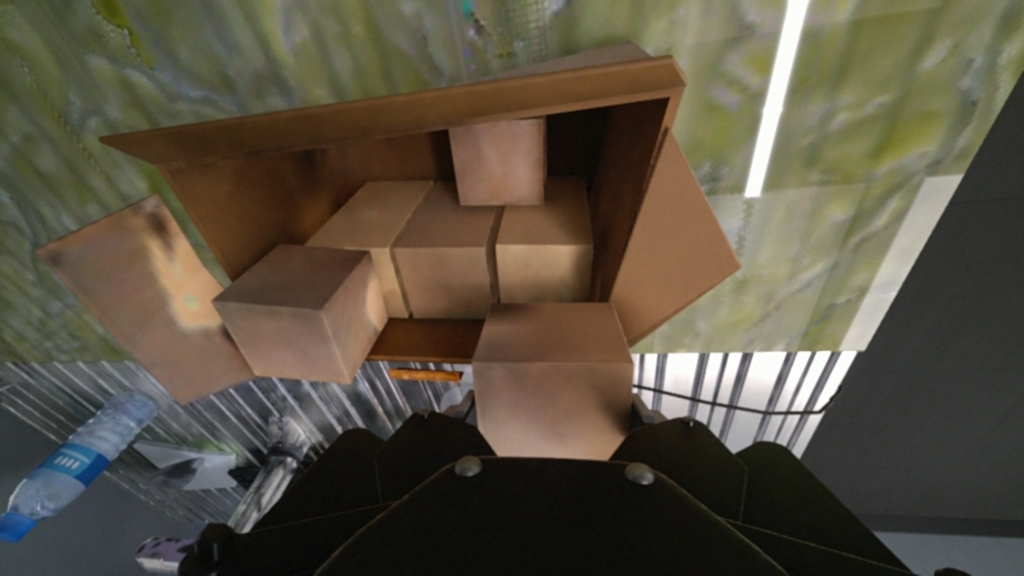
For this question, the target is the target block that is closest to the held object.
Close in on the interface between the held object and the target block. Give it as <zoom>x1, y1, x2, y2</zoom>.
<zoom>400, 216, 760, 576</zoom>
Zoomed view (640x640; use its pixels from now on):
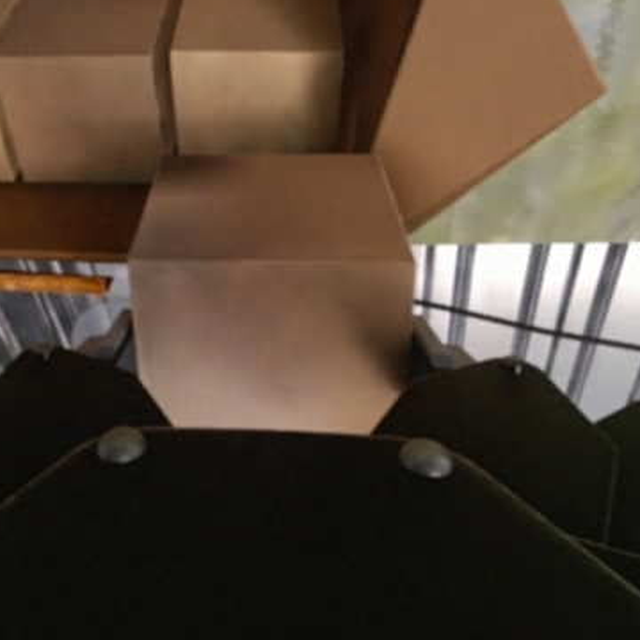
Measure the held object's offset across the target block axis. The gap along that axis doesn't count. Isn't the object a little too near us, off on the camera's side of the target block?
No
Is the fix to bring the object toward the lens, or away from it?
Toward the lens, 9.1 mm.
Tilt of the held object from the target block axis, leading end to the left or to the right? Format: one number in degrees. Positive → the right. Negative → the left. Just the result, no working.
-1
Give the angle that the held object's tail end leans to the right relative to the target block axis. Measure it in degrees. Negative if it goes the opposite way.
1
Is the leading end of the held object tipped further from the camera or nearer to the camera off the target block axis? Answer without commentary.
further
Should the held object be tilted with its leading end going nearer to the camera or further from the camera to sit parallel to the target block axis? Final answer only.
nearer
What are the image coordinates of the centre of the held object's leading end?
(269,241)
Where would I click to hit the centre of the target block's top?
(254,121)
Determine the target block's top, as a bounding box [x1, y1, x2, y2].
[169, 50, 343, 185]
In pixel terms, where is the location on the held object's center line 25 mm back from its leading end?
(269,292)
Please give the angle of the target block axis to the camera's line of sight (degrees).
37
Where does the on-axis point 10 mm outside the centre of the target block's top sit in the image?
(253,139)
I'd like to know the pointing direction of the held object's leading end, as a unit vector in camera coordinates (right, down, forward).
[0.09, -0.38, 0.92]
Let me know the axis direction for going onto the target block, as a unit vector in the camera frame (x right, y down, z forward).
[0.10, -0.61, 0.79]
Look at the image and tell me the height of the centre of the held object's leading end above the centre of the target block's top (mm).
47.0
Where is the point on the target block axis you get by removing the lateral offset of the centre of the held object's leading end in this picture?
(249,218)
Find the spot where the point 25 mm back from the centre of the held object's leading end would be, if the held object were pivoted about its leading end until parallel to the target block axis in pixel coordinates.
(267,310)
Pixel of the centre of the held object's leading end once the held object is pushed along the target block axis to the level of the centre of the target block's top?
(271,143)
